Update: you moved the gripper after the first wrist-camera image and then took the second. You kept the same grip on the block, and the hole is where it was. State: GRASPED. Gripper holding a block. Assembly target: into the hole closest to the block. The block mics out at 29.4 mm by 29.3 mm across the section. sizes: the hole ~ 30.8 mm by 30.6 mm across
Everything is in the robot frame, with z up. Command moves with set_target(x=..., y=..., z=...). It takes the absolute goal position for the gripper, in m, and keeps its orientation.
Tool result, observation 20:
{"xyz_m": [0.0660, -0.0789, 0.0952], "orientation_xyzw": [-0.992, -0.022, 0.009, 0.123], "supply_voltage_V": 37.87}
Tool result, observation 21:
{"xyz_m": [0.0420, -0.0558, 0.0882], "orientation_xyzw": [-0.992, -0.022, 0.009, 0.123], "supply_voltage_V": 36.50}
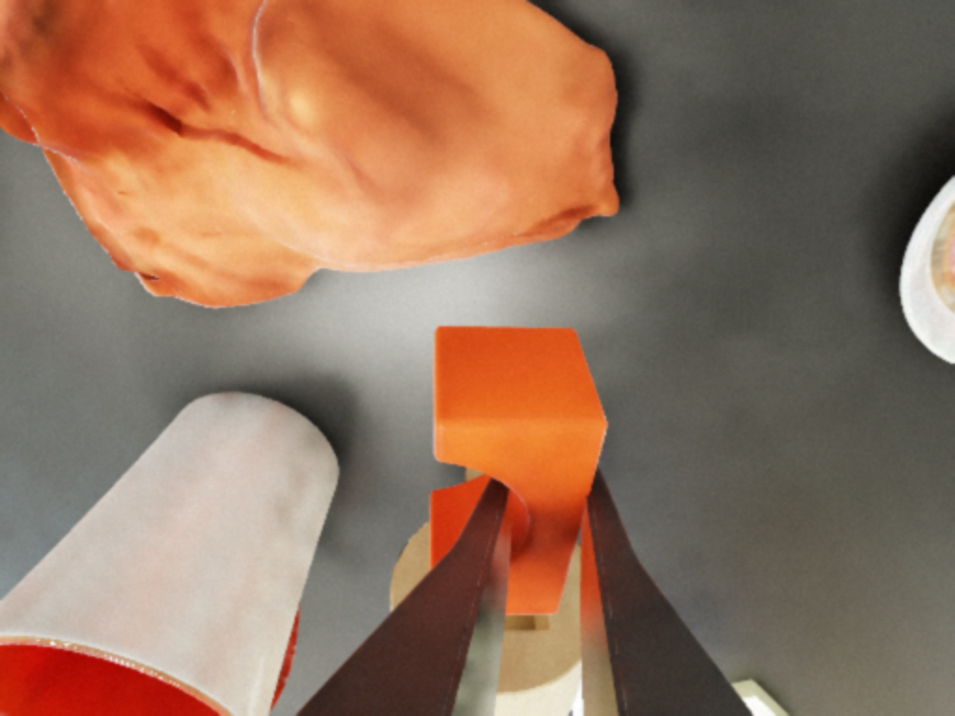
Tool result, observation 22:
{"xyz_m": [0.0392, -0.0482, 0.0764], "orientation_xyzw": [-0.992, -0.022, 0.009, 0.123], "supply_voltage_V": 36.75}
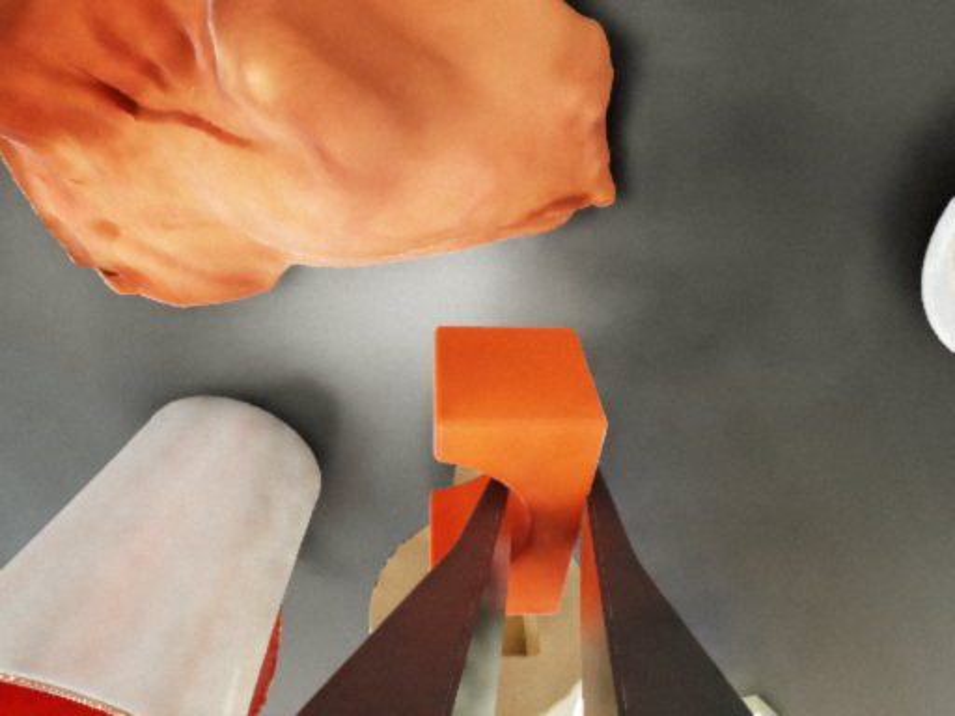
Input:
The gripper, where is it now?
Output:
[0.0392, -0.0482, 0.0764]
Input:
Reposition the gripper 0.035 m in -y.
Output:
set_target(x=0.0392, y=-0.0832, z=0.0764)
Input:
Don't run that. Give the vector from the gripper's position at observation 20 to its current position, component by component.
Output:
[-0.0268, 0.0307, -0.0188]
